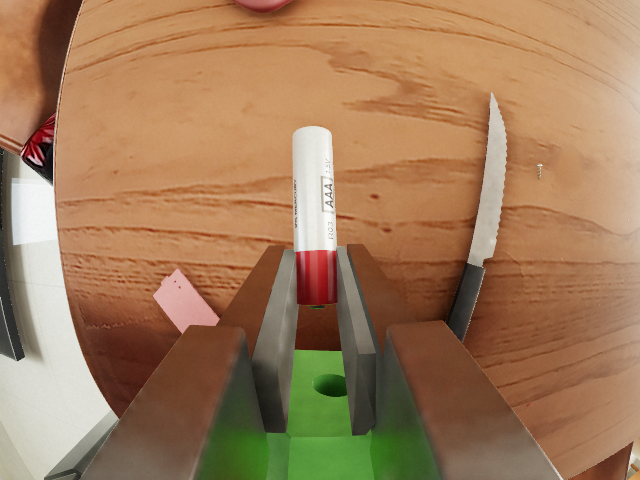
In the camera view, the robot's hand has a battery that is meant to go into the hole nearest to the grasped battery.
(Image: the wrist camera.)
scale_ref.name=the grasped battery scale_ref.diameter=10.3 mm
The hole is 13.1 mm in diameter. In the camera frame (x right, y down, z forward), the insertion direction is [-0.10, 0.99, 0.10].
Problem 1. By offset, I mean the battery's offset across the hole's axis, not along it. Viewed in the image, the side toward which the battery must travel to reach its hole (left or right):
Right
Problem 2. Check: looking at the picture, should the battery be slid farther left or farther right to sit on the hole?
Farther right
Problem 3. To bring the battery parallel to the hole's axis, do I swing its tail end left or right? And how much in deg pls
Right, 8 degrees
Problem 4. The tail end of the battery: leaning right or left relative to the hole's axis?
Left
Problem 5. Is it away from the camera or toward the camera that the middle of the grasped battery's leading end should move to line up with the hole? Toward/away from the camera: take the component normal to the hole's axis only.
Away
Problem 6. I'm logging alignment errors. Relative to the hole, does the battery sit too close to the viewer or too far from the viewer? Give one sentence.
It sits too close to the viewer.
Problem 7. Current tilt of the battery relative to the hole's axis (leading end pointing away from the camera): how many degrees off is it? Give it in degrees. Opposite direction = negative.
-13
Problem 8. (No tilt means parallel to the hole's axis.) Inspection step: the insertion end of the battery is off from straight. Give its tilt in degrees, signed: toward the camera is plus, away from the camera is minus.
13°
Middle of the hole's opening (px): [333, 384]
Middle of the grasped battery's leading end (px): [317, 308]
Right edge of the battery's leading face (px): [338, 307]
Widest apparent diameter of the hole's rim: 43 px
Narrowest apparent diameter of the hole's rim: 22 px
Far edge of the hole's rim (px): [333, 374]
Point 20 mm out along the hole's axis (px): [341, 326]
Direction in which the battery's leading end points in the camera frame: [0.03, 0.99, -0.13]
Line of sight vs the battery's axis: 84 degrees
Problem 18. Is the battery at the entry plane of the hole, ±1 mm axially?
No
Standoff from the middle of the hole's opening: 2.9 cm
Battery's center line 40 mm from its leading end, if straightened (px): [333, 137]
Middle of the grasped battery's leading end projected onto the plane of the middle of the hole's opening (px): [307, 405]
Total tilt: 15 degrees
